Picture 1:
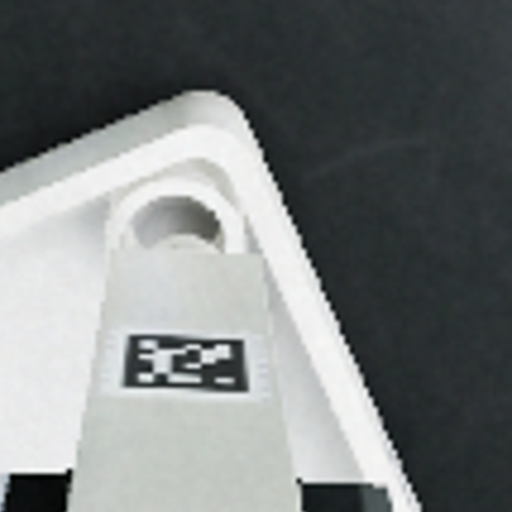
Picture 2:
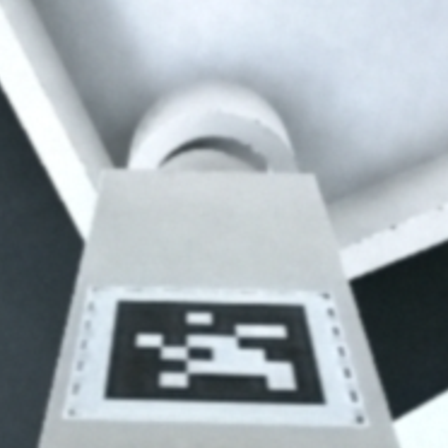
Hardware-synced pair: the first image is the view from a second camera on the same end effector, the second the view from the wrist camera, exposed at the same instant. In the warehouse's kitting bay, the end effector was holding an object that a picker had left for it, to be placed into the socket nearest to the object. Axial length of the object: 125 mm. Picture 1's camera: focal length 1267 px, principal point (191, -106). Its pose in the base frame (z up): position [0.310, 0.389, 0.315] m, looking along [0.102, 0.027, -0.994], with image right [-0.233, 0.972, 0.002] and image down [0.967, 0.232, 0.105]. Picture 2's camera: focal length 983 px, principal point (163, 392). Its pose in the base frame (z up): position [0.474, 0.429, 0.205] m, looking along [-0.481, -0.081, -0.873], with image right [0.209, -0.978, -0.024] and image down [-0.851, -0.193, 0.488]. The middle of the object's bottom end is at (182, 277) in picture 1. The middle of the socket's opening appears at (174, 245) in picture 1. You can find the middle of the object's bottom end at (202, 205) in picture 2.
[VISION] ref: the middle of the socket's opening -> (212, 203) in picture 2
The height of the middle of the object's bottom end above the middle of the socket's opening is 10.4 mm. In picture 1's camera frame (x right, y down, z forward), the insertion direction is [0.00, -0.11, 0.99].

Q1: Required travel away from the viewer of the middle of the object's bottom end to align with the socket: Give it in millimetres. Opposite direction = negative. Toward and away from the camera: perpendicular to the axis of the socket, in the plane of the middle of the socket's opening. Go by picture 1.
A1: -3.2
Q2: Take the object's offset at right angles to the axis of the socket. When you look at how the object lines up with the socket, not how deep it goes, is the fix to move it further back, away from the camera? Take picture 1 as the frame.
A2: No
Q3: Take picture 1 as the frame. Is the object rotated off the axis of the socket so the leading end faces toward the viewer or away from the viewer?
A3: away
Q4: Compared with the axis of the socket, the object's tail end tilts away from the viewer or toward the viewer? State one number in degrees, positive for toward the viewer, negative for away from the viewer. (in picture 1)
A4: 2.5
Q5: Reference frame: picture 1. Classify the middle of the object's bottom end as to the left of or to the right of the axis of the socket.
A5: right
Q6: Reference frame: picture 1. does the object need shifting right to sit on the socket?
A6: no
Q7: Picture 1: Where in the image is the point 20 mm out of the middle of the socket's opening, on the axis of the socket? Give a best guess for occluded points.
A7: (173, 280)
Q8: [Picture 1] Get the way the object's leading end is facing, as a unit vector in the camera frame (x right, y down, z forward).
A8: [0.00, -0.06, 1.00]
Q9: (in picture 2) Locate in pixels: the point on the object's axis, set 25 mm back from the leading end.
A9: (204, 265)
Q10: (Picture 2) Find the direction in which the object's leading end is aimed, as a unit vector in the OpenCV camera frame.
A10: [0.02, -0.53, 0.85]
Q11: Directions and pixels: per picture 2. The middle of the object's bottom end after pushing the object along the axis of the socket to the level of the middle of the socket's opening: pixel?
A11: (202, 186)
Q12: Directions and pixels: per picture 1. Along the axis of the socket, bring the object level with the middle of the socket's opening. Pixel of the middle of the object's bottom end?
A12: (183, 259)
